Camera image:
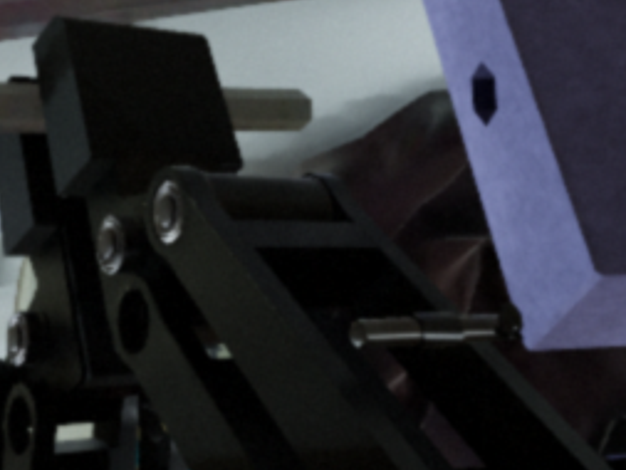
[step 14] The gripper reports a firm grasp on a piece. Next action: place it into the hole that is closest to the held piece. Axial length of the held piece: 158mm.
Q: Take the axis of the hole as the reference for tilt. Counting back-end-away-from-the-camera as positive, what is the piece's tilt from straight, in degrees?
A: -24 degrees
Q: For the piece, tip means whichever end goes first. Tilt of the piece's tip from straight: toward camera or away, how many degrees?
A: Away, 24°
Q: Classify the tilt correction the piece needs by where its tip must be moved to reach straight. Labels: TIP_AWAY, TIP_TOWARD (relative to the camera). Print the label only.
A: TIP_TOWARD
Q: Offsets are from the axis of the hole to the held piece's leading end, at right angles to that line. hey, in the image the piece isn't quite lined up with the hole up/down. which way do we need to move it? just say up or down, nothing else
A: up
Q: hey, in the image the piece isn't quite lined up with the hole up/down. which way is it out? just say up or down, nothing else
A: down
